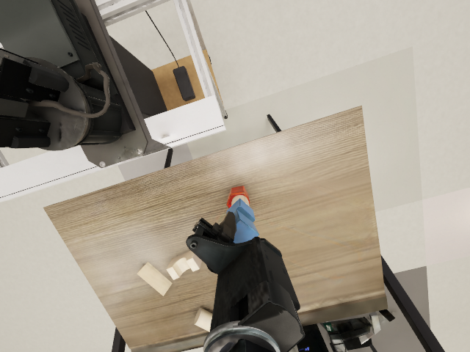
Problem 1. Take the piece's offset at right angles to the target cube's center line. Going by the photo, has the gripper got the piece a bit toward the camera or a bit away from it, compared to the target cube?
A bit away from the camera, 2.7 mm.

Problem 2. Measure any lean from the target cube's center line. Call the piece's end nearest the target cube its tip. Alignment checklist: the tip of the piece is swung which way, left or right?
left

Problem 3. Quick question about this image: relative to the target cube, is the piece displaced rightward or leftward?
It's displaced leftward.
